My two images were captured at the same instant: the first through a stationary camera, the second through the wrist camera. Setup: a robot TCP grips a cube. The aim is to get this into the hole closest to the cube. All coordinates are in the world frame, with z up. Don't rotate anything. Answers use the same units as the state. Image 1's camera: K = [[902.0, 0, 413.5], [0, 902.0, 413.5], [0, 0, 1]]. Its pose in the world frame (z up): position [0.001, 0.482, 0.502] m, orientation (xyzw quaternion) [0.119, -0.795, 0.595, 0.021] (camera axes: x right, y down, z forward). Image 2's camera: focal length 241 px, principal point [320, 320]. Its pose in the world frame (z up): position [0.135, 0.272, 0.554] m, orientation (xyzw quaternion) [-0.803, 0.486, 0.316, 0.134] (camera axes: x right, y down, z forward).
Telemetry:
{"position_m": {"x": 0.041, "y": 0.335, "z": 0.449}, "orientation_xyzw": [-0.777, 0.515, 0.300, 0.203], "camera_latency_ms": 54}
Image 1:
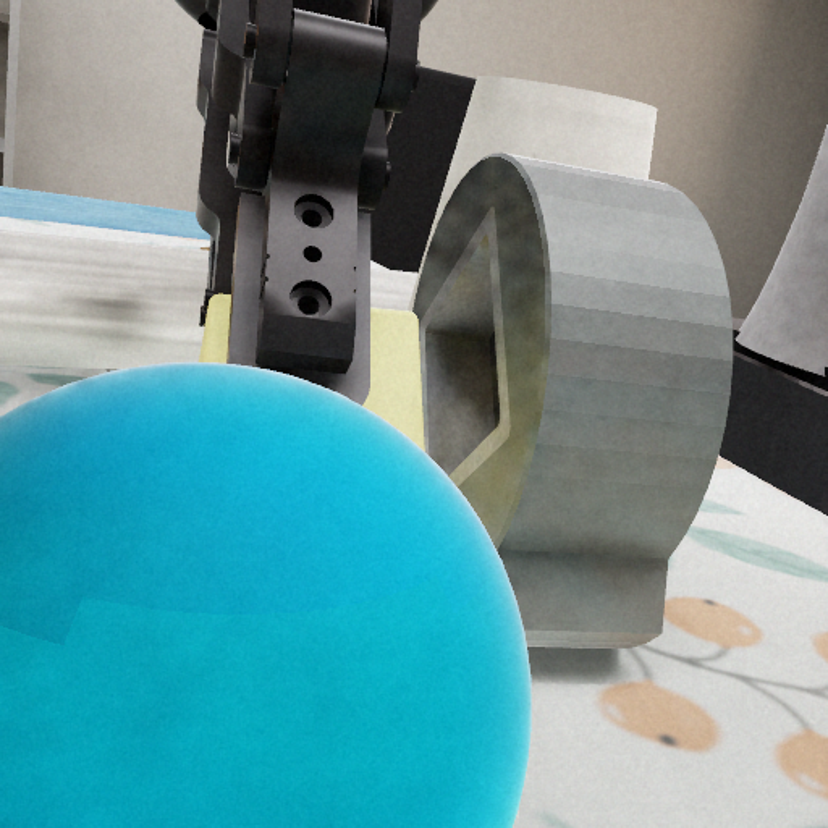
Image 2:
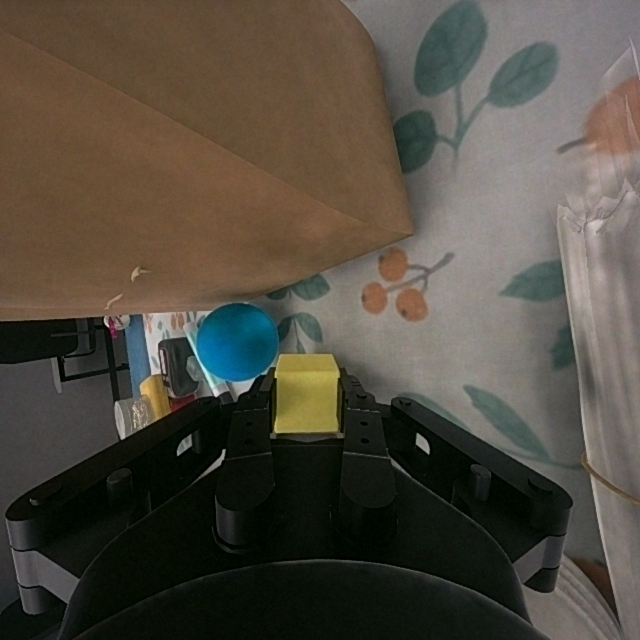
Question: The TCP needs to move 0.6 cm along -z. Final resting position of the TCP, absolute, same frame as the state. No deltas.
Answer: {"x": 0.041, "y": 0.335, "z": 0.443}
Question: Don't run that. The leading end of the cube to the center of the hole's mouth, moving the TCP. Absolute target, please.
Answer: {"x": 0.034, "y": 0.319, "z": 0.461}
